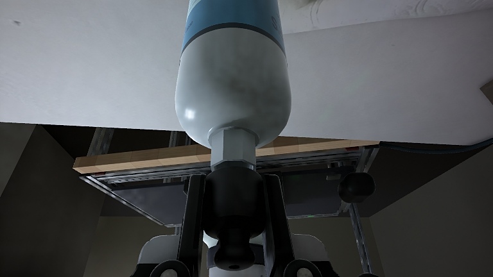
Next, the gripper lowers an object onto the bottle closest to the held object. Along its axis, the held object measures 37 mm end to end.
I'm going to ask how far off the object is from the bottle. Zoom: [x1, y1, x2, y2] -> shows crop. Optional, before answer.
[130, 97, 310, 277]
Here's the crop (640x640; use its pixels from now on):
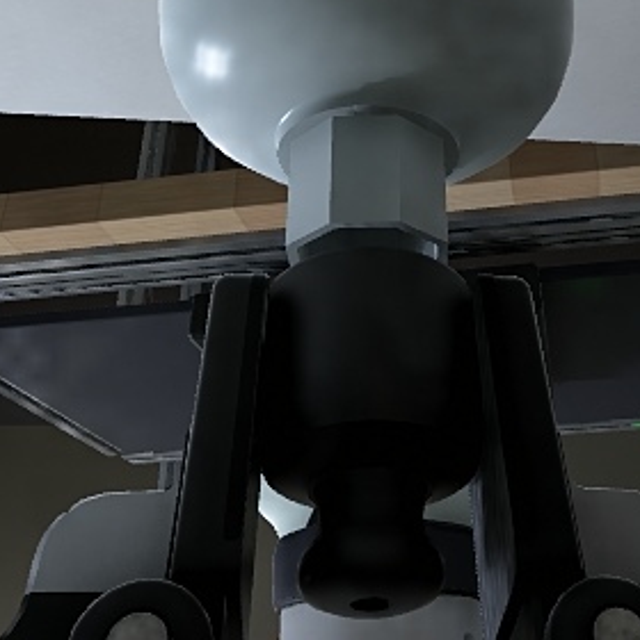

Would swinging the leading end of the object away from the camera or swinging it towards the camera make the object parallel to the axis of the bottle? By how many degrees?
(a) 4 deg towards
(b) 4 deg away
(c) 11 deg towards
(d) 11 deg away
c

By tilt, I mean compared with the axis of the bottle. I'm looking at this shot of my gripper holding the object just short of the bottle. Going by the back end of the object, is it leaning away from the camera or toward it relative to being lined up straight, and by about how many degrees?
Toward the camera, 11°

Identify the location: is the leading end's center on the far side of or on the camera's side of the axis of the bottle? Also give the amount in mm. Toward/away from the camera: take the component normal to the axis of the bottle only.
1 mm to the far side

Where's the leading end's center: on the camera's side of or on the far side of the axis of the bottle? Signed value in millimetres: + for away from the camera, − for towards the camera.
1

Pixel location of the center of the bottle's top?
[368, 259]

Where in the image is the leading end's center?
[368, 306]

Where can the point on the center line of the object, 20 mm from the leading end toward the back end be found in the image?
[370, 451]

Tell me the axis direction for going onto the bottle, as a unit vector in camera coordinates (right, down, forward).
[-0.02, -0.84, 0.54]

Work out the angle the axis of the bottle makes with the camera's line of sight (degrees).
64
